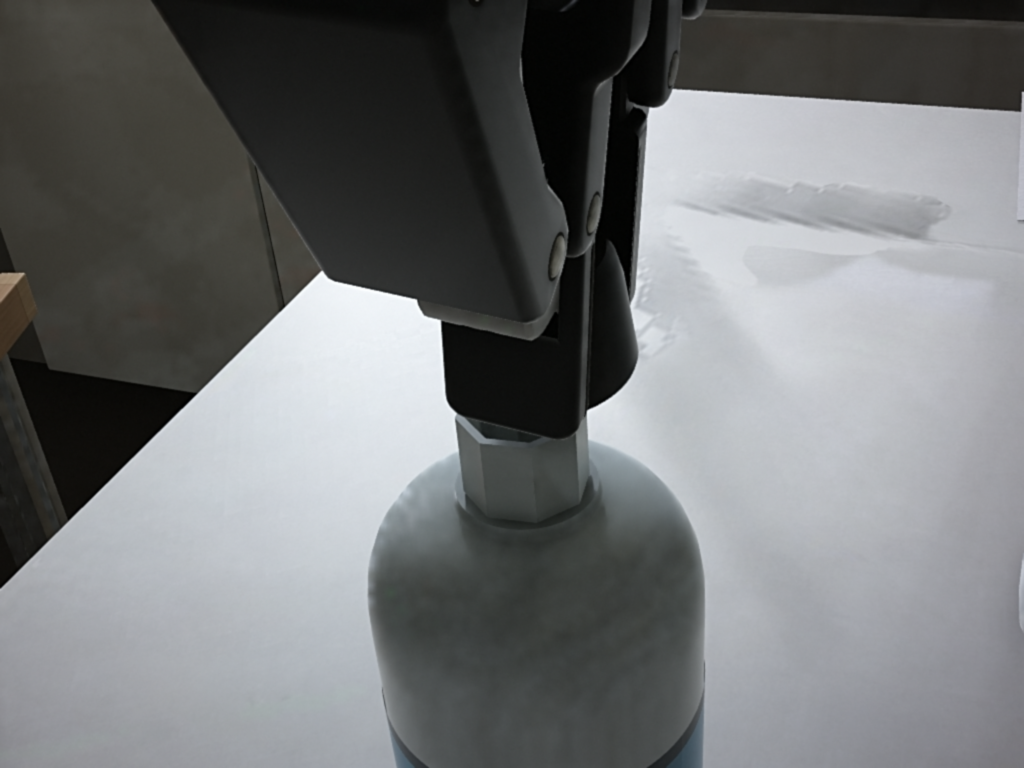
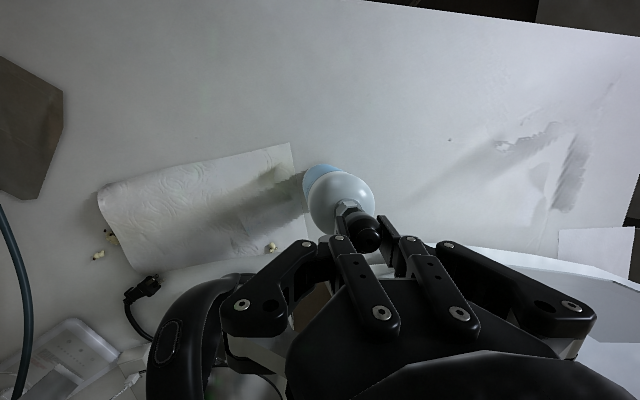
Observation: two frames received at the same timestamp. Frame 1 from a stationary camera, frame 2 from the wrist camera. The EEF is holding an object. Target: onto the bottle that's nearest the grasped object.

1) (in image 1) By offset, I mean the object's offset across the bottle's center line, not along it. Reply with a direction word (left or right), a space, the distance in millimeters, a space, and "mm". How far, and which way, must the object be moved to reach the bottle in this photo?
left 6.8 mm

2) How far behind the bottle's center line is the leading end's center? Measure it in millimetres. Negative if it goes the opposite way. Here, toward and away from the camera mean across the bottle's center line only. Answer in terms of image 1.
0.3

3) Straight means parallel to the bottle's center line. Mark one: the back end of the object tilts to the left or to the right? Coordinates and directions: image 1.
left

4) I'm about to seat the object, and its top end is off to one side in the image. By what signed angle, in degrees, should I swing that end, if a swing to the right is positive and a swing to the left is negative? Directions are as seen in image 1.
9°

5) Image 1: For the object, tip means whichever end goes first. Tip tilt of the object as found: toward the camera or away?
As found, the tip is tilted 3° away from the camera.

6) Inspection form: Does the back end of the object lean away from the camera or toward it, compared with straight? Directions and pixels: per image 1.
The back end leans 3° toward the camera.
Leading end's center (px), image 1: x=558, y=369
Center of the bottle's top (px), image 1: x=520, y=408
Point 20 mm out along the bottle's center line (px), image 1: x=512, y=307
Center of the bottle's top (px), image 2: x=352, y=218
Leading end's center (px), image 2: x=358, y=228
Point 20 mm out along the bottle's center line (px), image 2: x=360, y=226
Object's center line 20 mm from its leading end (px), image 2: x=363, y=235
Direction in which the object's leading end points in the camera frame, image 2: [-0.02, -0.10, 1.00]
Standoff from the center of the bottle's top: 7.3 mm
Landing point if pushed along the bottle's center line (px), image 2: x=355, y=225
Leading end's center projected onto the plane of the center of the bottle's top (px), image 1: x=560, y=404

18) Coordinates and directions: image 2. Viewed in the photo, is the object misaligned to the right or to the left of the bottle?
Right

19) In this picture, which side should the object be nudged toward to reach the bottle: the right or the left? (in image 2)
It should be nudged toward the left.
